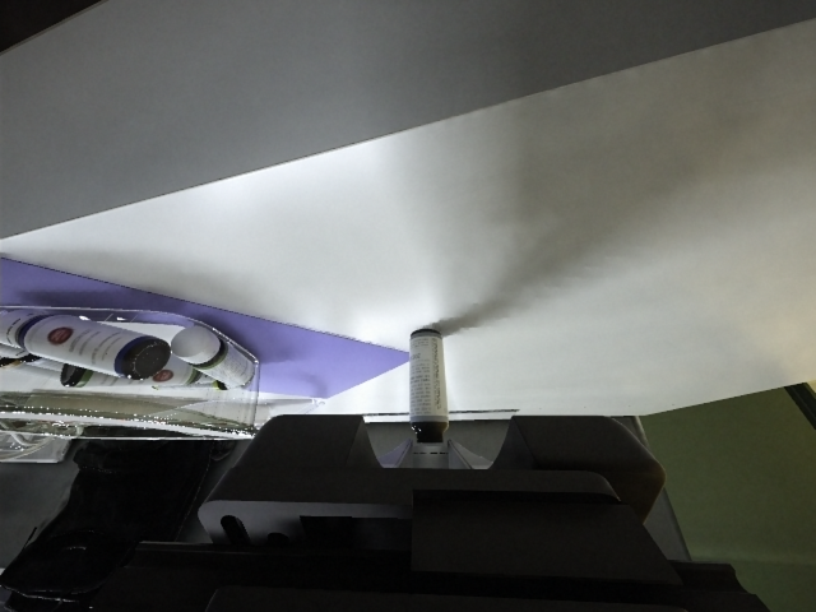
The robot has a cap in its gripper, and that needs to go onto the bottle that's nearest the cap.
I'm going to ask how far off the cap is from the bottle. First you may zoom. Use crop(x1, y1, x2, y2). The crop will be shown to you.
crop(360, 390, 490, 520)
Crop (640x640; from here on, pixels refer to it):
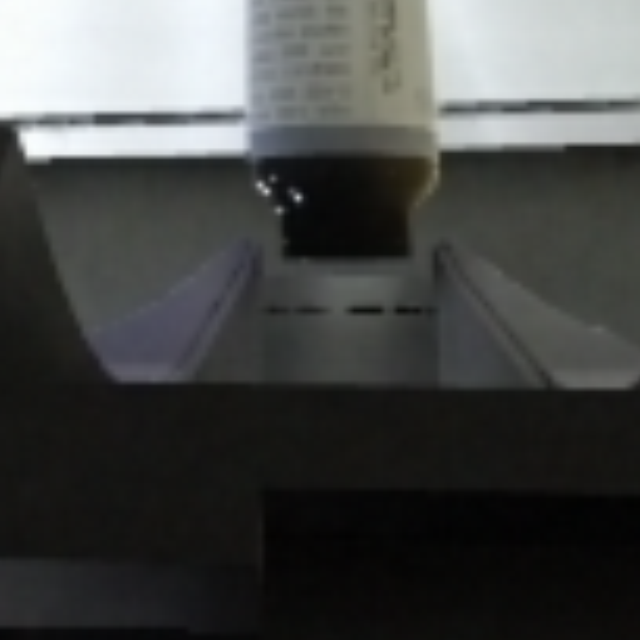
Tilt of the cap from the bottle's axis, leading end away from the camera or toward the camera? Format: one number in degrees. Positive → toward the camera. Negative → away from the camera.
-0.6
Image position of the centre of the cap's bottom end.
(347, 277)
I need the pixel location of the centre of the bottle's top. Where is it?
(346, 259)
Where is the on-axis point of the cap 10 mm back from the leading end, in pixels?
(349, 377)
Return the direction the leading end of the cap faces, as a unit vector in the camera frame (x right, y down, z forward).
[0.01, -0.86, 0.51]
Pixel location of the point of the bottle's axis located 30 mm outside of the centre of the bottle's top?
(358, 575)
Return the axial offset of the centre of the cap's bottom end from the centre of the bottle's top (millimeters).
1.9 mm
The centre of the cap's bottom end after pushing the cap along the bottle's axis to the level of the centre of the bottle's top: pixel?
(346, 259)
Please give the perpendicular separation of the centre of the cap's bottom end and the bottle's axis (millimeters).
1.6 mm
